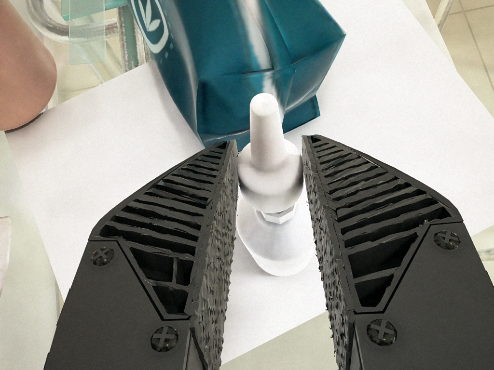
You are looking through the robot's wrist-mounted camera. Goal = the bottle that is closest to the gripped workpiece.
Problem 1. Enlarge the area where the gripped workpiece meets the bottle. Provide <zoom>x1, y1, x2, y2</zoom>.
<zoom>170, 60, 360, 250</zoom>
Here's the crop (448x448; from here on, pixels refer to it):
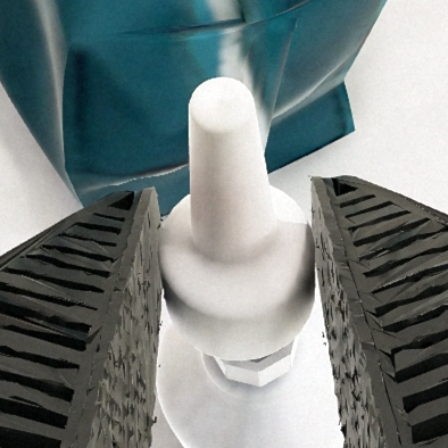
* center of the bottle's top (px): (252, 326)
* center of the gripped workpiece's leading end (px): (240, 294)
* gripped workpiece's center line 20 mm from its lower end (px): (232, 218)
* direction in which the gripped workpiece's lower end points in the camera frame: [0.09, 0.43, 0.90]

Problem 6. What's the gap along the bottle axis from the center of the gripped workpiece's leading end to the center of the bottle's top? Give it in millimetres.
Hard to tell when looking along the axis: about 16 to 33 mm. A look from the side would settle it.
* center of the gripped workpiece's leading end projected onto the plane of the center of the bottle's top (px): (246, 341)
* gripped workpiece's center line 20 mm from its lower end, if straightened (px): (232, 244)
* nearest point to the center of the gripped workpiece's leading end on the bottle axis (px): (246, 276)

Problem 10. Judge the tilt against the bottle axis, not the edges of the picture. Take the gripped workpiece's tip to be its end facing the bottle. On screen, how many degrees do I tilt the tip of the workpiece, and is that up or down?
9.3°, up

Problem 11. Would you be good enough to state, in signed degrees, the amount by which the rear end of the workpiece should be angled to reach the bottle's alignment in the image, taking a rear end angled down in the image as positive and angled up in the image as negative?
+9.3°

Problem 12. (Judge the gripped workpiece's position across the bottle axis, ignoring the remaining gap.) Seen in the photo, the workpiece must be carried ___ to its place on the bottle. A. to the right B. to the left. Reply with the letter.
A

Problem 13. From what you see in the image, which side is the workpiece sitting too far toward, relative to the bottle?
The left

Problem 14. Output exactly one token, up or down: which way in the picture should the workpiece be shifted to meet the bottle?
up

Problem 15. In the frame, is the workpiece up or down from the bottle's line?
It's down from the line in the frame.
